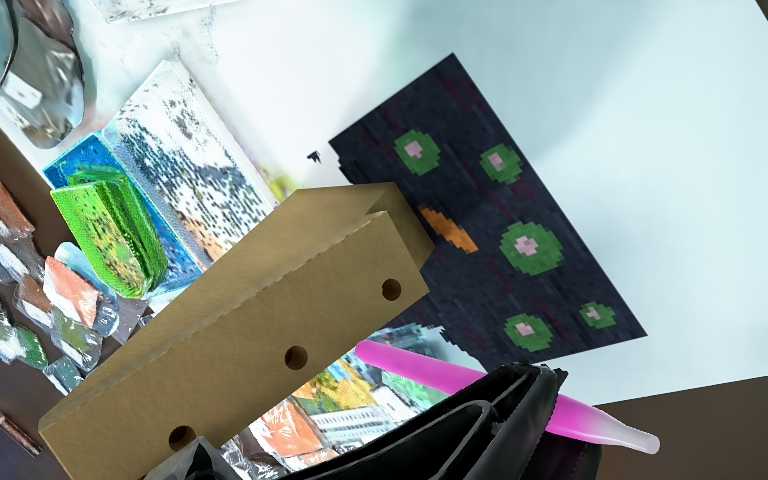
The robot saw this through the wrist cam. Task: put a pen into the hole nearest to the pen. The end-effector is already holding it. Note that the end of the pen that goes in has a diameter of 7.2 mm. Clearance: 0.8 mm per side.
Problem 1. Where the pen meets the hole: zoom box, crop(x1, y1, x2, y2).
crop(270, 280, 470, 480)
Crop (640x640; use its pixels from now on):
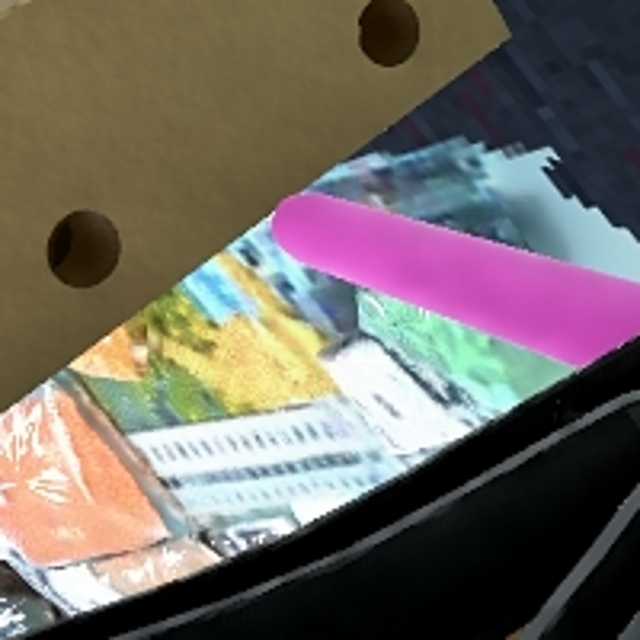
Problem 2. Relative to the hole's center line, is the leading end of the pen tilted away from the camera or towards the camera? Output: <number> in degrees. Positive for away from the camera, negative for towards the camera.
4
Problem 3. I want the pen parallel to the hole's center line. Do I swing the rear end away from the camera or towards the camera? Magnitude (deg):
away, 4 deg
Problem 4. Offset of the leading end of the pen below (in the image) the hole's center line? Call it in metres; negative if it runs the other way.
-0.007
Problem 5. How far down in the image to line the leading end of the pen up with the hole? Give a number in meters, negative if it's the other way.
0.007
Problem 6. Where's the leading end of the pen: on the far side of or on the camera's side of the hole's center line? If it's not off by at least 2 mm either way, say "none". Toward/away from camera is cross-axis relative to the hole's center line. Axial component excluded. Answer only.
far side
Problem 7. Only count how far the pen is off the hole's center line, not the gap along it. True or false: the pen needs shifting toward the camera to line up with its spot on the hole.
True
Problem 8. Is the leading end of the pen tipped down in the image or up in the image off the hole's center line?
up
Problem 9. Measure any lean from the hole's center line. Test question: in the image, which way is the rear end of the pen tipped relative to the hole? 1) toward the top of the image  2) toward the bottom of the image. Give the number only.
2
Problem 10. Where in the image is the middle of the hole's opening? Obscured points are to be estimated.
(83, 249)
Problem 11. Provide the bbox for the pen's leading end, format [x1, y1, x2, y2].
[269, 192, 327, 256]
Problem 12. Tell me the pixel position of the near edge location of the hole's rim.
(47, 241)
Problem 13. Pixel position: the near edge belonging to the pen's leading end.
(269, 217)
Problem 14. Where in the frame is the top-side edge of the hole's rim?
(92, 210)
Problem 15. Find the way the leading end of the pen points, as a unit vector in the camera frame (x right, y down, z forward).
[-0.39, 0.04, 0.92]
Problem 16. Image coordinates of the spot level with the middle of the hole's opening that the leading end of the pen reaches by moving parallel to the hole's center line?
(179, 203)
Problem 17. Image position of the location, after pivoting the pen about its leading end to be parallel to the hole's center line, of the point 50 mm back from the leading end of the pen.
(573, 270)
